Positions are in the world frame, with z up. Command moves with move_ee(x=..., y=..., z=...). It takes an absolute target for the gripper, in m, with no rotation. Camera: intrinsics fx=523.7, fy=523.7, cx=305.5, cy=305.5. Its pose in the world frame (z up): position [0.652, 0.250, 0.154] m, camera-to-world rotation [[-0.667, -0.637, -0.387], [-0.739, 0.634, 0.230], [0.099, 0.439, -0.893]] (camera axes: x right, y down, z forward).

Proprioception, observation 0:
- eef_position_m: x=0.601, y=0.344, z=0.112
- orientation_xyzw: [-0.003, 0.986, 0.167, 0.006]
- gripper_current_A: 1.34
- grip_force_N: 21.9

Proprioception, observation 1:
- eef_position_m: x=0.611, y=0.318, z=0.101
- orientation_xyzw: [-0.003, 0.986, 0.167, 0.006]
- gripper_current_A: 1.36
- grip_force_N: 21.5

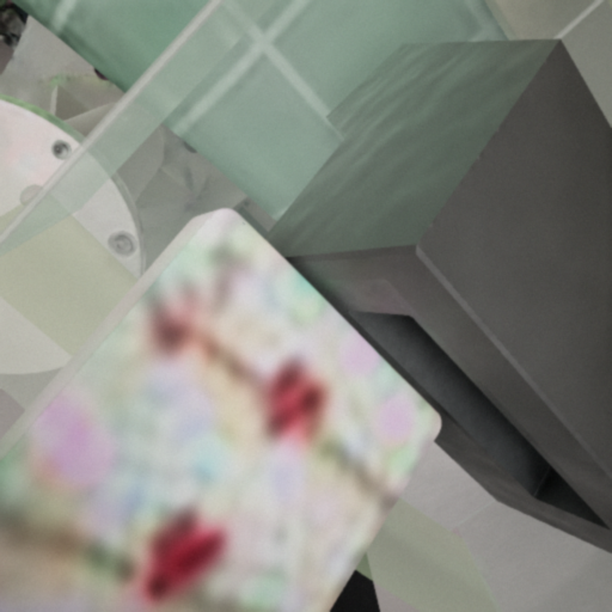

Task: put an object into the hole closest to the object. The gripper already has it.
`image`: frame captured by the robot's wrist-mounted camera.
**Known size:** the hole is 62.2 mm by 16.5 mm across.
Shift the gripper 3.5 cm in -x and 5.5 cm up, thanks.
move_ee(x=0.576, y=0.318, z=0.156)

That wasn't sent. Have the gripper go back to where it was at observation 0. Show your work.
Now at x=0.611, y=0.318, z=0.101
Move by x=-0.010, y=0.026, z=0.011
x: 0.611 - 0.010 = 0.601
y: 0.318 + 0.026 = 0.344
z: 0.101 + 0.011 = 0.112
So: move_ee(x=0.601, y=0.344, z=0.112)

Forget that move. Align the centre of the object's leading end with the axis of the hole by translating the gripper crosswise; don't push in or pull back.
move_ee(x=0.582, y=0.310, z=0.113)
